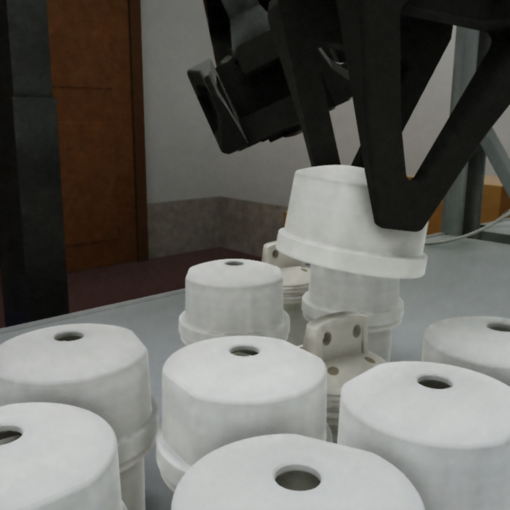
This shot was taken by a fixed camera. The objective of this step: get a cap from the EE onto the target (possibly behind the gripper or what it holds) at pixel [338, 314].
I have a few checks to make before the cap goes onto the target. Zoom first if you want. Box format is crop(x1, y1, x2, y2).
crop(250, 130, 480, 360)
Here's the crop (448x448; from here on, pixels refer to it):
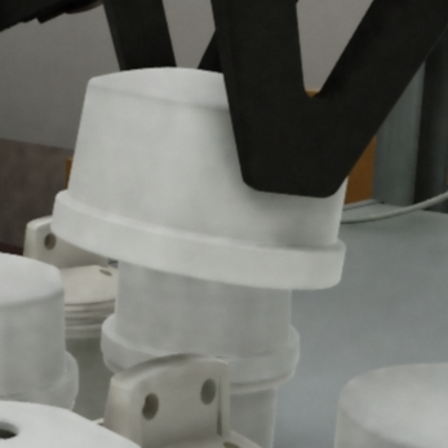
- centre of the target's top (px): (172, 360)
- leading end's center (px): (192, 252)
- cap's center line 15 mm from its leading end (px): (208, 167)
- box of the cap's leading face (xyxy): [50, 220, 338, 290]
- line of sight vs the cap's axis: 81°
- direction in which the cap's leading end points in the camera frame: [-0.15, 0.97, 0.18]
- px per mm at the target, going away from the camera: 1.7
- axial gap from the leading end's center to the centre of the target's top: 20.3 mm
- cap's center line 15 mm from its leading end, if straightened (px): (196, 167)
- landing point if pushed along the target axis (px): (187, 362)
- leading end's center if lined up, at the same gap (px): (176, 250)

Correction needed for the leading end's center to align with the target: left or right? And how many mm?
left, 2.8 mm

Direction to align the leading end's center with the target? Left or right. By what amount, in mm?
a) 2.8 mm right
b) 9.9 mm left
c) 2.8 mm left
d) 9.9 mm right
c

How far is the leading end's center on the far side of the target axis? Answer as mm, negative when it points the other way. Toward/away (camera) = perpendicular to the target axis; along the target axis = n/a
-1.1

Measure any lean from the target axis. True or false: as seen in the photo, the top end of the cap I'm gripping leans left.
False

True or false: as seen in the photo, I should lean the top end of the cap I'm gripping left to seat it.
True

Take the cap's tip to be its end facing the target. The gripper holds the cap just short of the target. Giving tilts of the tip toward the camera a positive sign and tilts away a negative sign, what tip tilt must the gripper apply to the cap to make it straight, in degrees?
-4°

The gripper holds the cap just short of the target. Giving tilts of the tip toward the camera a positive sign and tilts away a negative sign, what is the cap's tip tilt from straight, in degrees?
+4°
